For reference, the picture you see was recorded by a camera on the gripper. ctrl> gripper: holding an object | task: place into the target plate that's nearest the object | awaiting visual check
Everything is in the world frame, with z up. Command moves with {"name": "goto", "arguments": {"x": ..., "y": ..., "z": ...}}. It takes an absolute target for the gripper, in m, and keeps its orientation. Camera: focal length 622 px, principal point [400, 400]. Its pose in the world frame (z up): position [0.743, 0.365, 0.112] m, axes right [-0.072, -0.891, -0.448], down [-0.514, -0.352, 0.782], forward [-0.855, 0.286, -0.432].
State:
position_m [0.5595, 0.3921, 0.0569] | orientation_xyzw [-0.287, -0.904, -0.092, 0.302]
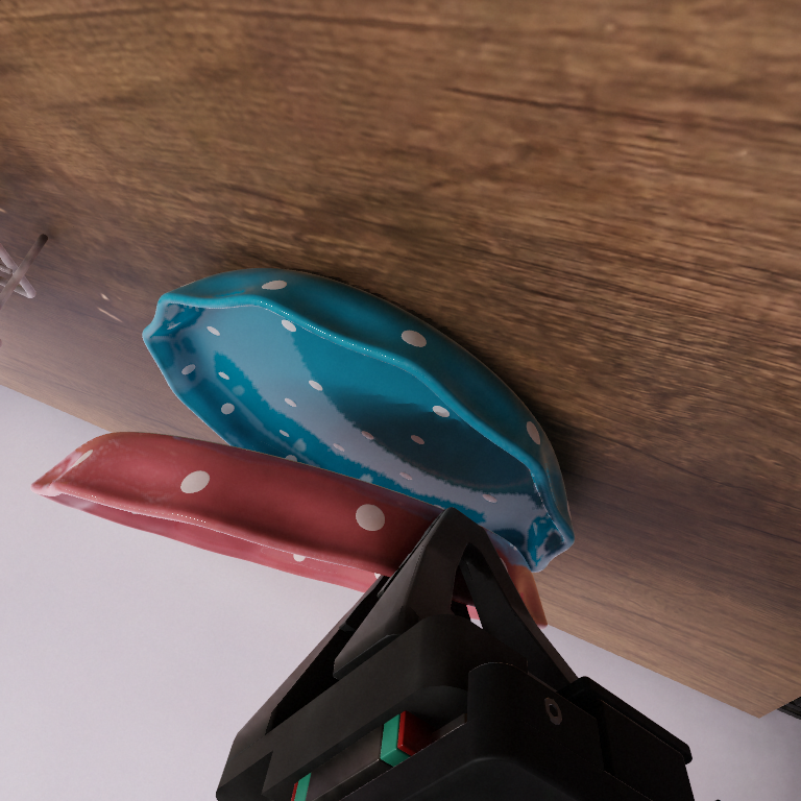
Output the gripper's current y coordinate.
0.3921
